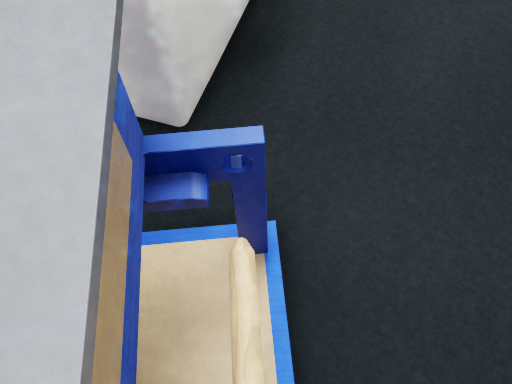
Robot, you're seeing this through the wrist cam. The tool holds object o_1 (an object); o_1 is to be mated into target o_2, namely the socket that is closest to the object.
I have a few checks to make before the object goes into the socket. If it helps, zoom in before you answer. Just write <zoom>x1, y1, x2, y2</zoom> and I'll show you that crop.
<zoom>80, 30, 350, 300</zoom>
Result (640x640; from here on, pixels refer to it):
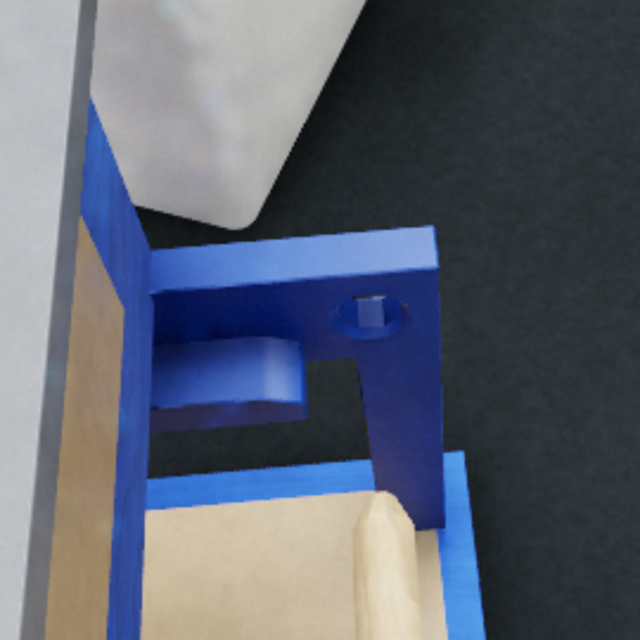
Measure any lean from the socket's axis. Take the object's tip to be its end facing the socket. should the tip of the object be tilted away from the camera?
no
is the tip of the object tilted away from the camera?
yes
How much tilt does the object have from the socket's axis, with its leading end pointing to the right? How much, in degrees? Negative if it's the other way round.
1
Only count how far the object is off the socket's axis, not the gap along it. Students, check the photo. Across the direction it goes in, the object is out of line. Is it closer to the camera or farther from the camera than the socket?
Closer
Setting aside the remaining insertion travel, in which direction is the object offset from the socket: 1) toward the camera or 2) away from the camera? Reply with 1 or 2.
1
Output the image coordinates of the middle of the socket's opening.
(370, 316)
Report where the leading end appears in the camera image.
(381, 498)
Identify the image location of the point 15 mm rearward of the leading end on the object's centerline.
(386, 592)
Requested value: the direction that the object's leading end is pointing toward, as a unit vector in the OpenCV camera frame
[-0.06, -0.71, 0.70]
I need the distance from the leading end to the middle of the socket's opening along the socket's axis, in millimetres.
33
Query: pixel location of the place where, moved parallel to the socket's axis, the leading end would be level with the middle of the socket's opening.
(366, 294)
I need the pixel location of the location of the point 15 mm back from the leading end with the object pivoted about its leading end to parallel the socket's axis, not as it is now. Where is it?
(389, 605)
